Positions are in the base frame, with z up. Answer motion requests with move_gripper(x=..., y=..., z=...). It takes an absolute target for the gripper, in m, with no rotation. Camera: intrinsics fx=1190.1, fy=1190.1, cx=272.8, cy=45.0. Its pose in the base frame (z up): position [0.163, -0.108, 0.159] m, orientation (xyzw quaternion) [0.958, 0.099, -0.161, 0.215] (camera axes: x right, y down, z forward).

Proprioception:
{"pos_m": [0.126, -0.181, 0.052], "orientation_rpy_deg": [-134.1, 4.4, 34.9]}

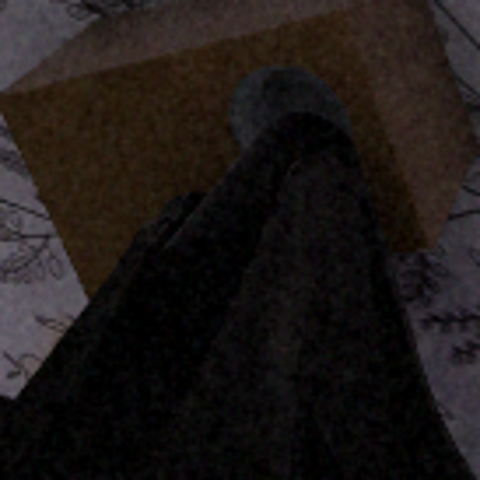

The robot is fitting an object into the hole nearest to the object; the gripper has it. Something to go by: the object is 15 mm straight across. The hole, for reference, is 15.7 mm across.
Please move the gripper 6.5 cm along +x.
move_gripper(x=0.191, y=-0.181, z=0.052)
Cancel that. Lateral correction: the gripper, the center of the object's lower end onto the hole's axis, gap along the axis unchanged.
move_gripper(x=0.123, y=-0.176, z=0.052)
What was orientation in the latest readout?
[-134.1, 4.4, 34.9]
